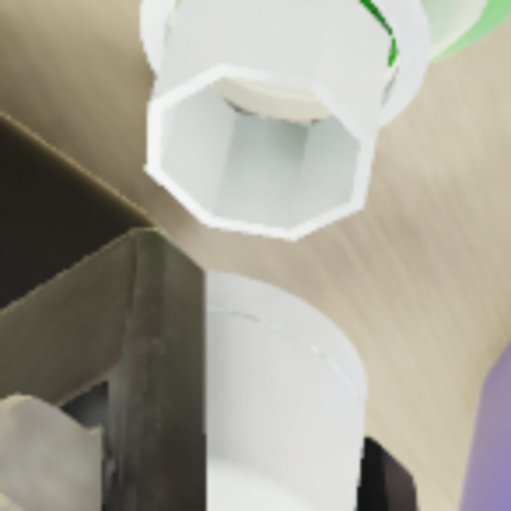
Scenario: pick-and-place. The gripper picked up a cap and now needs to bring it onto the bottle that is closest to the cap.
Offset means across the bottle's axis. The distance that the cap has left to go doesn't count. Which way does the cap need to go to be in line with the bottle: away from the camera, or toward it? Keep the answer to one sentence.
It needs to go toward the camera.
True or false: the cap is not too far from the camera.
False
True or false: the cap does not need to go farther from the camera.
True
